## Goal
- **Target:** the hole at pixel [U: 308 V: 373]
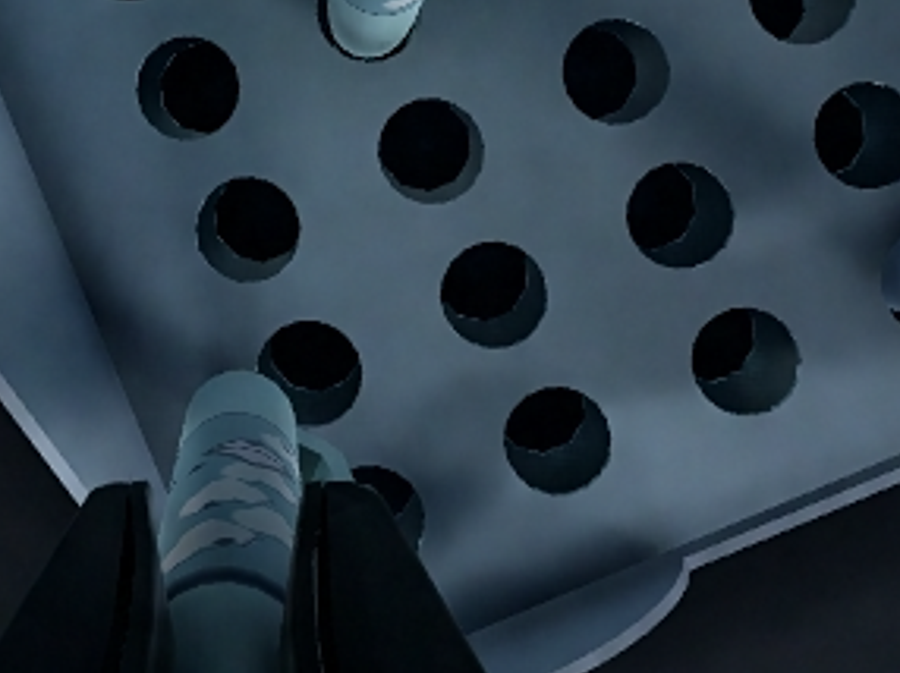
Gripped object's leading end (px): (241, 405)
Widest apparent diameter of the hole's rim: 108 px
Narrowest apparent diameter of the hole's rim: 105 px
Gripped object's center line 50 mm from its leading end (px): (233, 510)
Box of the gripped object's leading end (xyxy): [203, 366, 279, 443]
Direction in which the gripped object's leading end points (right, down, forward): [0.00, 0.07, 1.00]
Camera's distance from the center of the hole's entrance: 19.5 cm
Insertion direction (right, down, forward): [0.08, 0.05, 1.00]
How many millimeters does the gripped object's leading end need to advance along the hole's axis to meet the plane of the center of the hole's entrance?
Hard to tell from nearly end-on: about 0 to 18 mm. A look from the side would settle it.
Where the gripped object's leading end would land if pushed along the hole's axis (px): (242, 403)
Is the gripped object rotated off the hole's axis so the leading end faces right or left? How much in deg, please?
Left, 4°
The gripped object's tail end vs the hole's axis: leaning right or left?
Right
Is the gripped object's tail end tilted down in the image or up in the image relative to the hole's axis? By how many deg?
Up, 1°
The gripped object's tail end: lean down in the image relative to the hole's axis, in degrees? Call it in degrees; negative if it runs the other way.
-1
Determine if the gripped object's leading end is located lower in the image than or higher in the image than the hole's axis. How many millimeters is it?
Lower, 3.3 mm
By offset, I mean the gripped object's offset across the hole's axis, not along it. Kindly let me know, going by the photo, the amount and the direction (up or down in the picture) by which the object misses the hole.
Down, 3.3 mm
